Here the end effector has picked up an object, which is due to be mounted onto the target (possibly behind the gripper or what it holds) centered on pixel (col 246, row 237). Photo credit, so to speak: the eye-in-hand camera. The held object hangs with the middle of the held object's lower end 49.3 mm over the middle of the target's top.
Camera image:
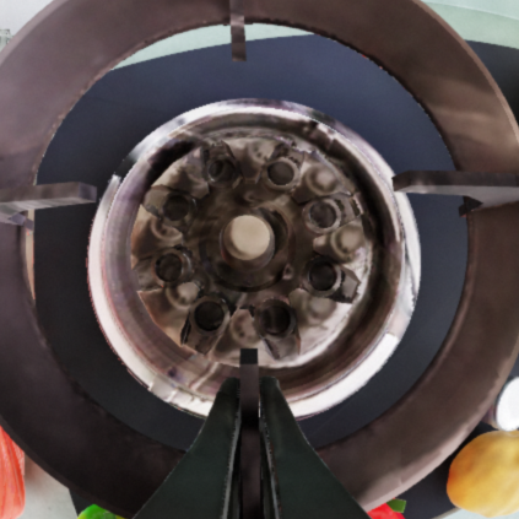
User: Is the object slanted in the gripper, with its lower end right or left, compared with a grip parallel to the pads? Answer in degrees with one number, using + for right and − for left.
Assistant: 0

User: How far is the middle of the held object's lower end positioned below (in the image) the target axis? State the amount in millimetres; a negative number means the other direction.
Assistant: +4

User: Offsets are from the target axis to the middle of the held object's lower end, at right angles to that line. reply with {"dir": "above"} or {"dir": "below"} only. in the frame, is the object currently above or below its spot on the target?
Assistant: {"dir": "below"}

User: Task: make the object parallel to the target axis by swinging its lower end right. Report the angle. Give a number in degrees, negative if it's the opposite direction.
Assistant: +1

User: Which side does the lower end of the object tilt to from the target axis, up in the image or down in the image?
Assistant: up

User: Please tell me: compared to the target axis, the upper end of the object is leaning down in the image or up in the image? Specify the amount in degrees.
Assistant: 6° down

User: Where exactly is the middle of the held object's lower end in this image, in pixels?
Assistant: [245, 217]

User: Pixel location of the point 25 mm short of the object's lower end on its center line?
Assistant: [244, 201]

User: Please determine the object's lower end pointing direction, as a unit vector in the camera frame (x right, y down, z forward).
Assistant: [0.04, 0.15, 0.99]

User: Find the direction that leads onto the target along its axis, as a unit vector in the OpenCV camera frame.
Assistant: [0.06, 0.25, 0.97]

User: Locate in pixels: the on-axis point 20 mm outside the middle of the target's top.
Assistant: [245, 227]

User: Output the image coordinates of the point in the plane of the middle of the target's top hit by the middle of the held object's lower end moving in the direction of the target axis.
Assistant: [248, 244]

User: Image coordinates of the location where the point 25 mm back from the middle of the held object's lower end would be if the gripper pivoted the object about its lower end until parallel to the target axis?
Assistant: [243, 194]
